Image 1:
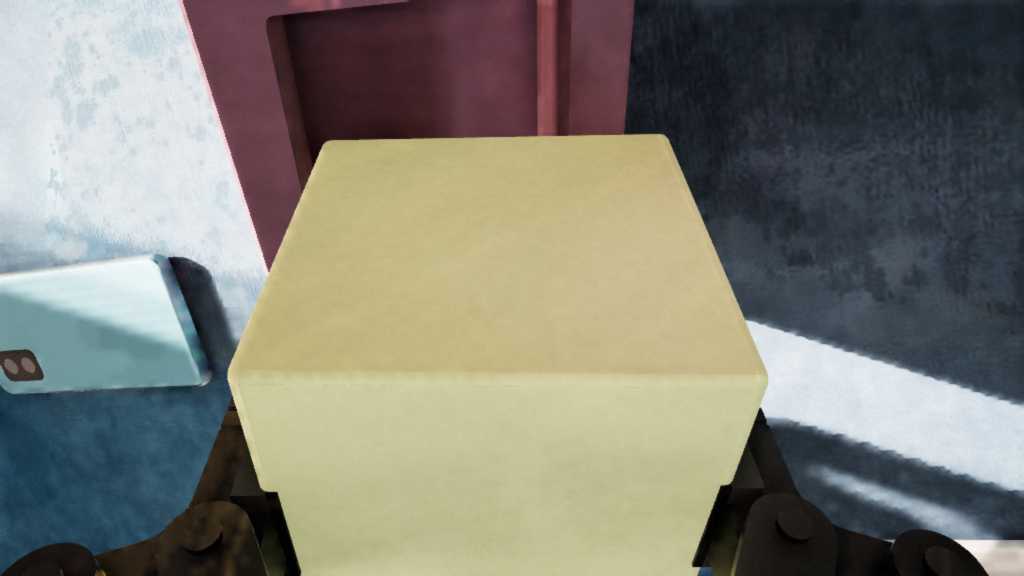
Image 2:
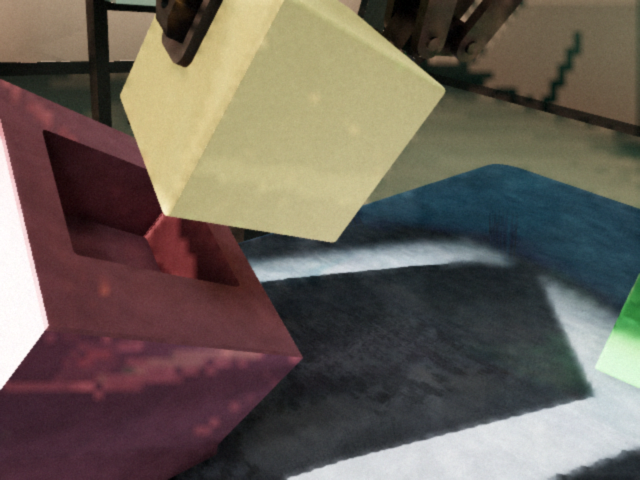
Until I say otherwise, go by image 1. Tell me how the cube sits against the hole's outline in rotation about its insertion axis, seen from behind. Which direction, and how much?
Clockwise, 3 degrees

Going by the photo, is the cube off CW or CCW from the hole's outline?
It's off 3° CW.

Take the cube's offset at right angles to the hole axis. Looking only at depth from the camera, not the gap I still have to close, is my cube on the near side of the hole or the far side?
It's on the far side.

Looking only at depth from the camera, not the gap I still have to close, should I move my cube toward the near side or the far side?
Toward the near side.

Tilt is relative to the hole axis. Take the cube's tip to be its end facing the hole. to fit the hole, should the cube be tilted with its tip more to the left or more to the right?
left

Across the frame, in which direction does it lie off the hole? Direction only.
right
